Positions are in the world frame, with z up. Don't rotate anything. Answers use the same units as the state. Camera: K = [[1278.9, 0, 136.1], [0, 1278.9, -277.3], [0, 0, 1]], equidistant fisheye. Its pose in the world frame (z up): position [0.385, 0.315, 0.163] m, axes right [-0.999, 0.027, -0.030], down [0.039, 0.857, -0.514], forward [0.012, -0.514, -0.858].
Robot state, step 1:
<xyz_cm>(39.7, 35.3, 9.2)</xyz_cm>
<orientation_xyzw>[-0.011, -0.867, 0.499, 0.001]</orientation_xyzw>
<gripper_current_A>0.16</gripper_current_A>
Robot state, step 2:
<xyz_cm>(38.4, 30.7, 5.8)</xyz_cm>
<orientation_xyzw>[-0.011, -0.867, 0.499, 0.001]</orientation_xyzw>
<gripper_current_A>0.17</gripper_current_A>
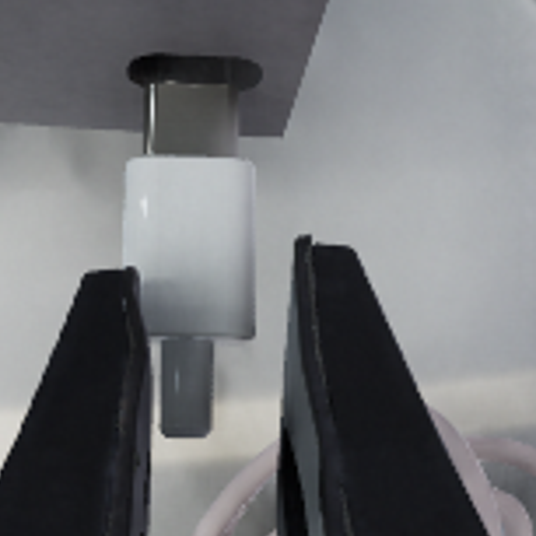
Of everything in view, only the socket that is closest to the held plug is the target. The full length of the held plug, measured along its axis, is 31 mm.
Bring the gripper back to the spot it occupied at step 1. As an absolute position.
(39.7, 35.3, 9.2)
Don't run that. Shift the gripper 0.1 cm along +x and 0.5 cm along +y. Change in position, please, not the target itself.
(0.1, 0.5, 0.0)
